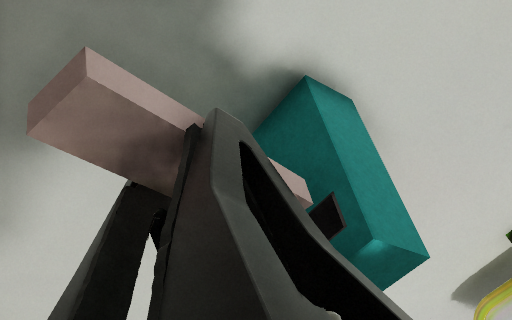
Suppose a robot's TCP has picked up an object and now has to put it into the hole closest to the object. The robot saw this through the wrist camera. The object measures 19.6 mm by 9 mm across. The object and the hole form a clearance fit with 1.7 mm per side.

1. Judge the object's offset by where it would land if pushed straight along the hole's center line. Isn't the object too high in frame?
Yes
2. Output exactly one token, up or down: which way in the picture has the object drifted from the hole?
up
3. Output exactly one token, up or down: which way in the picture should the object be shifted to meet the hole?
down
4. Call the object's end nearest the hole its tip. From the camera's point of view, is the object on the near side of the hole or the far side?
The near side.
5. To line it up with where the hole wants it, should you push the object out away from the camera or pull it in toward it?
Push out
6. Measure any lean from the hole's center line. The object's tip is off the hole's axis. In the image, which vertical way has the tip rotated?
Down
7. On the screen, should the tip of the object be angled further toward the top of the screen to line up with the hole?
Yes
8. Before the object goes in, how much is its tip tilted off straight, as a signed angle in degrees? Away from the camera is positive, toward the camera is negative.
+11°
